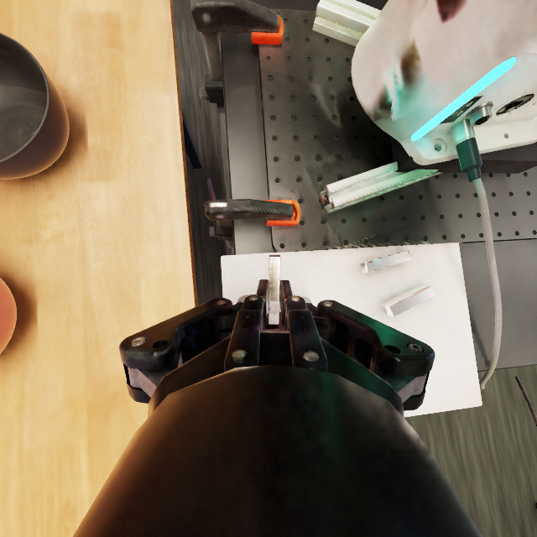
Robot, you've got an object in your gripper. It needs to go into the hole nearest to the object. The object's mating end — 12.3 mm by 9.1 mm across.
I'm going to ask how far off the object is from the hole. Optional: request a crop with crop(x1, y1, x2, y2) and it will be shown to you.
crop(220, 250, 320, 350)
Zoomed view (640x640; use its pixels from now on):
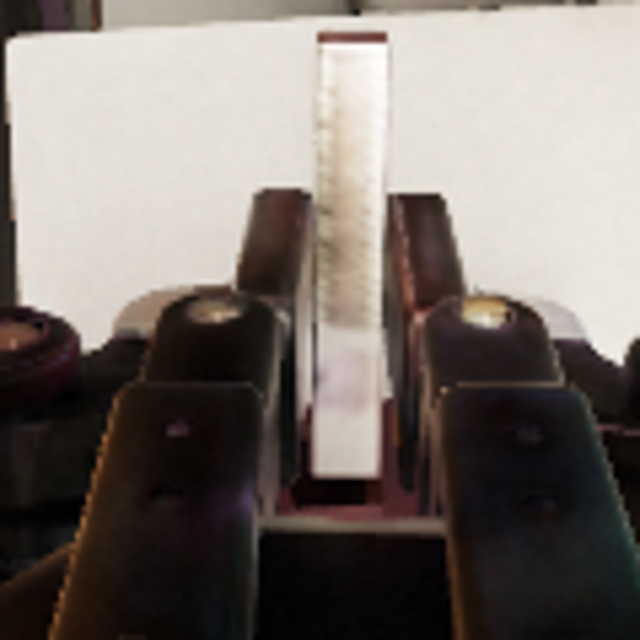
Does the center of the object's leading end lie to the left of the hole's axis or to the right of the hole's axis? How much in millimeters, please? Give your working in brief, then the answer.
Leading end at (344, 461), hole at (332, 470)
Gap along the axis ≈ 1.3 mm
Pushed straight in, it lands at (344, 469)
Its miss has a component of 12.2 px right
Scale that way ≈ 7.49 px/mm
Offset = 12.2 / 7.49 = 1.6 mm
Answer: right, 1.6 mm
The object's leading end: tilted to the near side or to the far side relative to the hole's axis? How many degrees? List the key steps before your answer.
Leading end at (344, 461)
50 mm back along its center line: (351, 92)
If it were straight, that would be at (350, 113)
The difference has a component of 27.4 px to the far side
At about 3.0 px/mm, that's 27.4 / 3.0 = 9.1 mm
Its back end leans asin(9.1 / 50) = 10° that way, so its leading end points to the near side
Answer: near side, 10 degrees
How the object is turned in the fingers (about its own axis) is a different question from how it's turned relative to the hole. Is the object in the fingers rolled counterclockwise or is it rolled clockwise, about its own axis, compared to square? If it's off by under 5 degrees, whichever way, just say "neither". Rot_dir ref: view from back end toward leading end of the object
neither
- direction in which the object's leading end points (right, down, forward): [-0.01, 0.98, 0.20]
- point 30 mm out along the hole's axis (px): (334, 271)
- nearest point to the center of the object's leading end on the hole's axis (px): (332, 462)
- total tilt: 11 degrees
